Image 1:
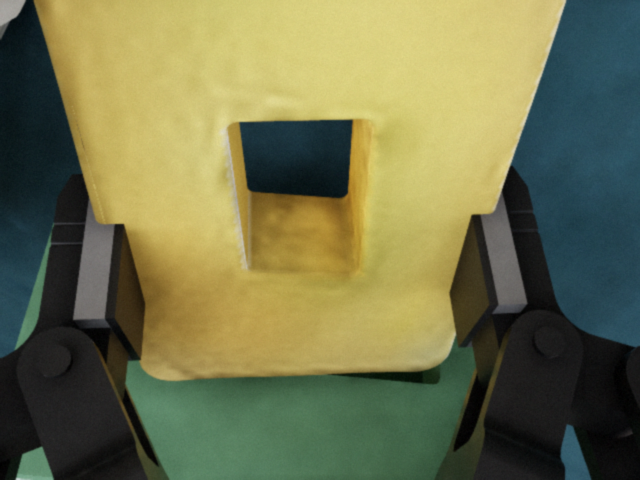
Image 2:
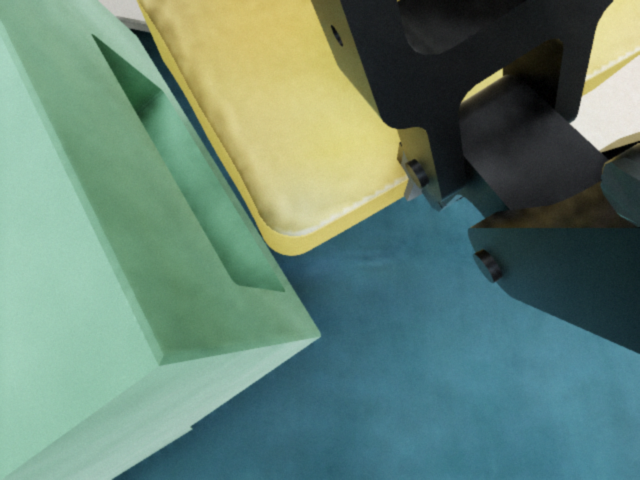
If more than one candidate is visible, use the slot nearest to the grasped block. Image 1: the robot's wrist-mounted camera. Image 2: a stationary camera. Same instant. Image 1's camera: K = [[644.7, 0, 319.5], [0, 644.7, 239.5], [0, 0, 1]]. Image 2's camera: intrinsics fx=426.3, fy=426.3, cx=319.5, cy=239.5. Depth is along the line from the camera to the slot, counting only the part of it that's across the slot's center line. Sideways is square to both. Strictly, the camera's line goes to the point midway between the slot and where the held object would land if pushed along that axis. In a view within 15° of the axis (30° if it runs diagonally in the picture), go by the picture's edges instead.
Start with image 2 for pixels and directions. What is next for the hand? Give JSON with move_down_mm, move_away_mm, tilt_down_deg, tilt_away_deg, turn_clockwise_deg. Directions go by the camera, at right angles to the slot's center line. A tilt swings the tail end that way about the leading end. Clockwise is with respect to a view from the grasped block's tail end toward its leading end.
{"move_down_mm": 4.4, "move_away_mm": 7.6, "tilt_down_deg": -12, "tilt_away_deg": -14, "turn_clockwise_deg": 10}

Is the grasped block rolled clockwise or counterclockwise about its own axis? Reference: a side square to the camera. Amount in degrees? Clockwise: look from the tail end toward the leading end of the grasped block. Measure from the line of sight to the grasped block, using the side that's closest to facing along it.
clockwise, 27°

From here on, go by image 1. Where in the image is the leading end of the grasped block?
(295, 336)

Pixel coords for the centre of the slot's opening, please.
(297, 315)

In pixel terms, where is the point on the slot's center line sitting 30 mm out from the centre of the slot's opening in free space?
(291, 274)

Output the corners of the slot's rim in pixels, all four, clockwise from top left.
(168, 252), (442, 276), (440, 385), (146, 357)

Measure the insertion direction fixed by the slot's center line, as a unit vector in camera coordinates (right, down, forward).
[0.01, 0.43, 0.91]

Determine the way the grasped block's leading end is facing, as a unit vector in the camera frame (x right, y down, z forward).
[-0.04, 0.69, 0.73]

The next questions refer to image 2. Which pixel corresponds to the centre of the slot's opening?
(190, 165)

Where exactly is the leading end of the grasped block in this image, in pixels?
(204, 130)

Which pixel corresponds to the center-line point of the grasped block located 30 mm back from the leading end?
(313, 78)

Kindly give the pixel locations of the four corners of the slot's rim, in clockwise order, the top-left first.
(89, 31), (163, 91), (286, 292), (234, 284)

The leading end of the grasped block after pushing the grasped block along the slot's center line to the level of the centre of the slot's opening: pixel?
(172, 156)

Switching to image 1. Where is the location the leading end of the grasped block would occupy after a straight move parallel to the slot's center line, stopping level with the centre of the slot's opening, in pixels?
(297, 347)

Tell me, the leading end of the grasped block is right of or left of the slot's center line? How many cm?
left, 0.13 cm

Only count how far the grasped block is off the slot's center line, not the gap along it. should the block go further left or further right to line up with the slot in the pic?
further right

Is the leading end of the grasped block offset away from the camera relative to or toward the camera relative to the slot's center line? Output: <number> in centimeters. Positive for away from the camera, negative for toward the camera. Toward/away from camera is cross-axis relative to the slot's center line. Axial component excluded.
-0.87
